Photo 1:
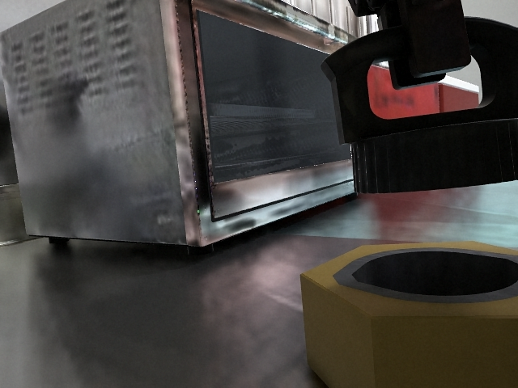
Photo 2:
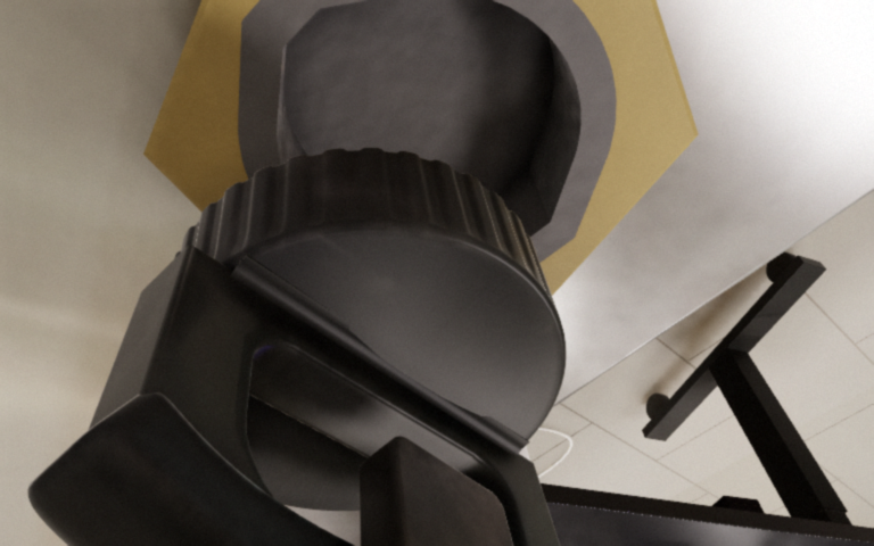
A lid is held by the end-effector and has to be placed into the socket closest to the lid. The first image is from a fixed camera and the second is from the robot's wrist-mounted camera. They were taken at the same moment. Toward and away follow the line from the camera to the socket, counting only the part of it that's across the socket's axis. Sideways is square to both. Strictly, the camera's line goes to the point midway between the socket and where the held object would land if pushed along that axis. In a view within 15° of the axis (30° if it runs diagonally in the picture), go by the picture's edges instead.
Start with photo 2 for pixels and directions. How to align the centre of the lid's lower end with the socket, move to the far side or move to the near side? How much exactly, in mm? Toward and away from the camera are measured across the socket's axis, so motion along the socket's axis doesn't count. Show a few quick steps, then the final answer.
Photo 2: leading end at (361, 307), socket at (432, 145)
Photo 1: leading end at (436, 184), socket at (434, 269)
Let g be the gap along the axis, d the offset away from photo 2's camera, and s the offset to the right in photo 2
s ≈ -18.9 mm
In photo 2 it looks 27.1 mm out along the axis: 0.51 g + 0.86 d + 0.1 s = 27.1
In photo 1 it looks 35.9 mm out along the axis: 0.96 g - 0.08 d + 0.28 s = 35.9
Solving: g = 43.6 mm, d = 7.9 mm
Answer: Near side, 7.9 mm
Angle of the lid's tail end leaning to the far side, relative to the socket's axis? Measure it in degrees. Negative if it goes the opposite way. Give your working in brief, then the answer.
If it were straight, the lid would be seen about 43° from end-on
It's seen about 40° from end-on
Its tail end leans 43 - 40 = 3° to the near side, so its leading end points to the far side
Answer: -3
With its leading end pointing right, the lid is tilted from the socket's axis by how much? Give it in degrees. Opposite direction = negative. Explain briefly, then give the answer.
Leading end at (361, 307)
30 mm back along its center line: (369, 430)
If it were straight, that would be at (366, 438)
The difference has a component of 4.8 px right
At about 6.39 px/mm, that's 4.8 / 6.39 = 0.8 mm
Its tail end leans asin(0.8 / 30) = 2° that way, so its leading end points left
Answer: -2
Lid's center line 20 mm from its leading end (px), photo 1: (431, 137)
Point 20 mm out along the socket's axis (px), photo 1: (432, 229)
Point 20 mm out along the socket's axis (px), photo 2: (442, 193)
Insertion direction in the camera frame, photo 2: [-0.11, -0.65, 0.75]
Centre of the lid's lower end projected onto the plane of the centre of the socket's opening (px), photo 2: (356, 182)
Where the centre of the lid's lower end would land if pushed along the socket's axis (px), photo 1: (441, 283)
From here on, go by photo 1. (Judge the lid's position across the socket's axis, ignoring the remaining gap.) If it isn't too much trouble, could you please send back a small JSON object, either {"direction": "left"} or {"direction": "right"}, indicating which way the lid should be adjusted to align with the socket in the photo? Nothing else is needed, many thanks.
{"direction": "left"}
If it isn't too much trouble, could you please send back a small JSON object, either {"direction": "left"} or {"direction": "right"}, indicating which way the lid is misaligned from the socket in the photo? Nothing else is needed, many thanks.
{"direction": "right"}
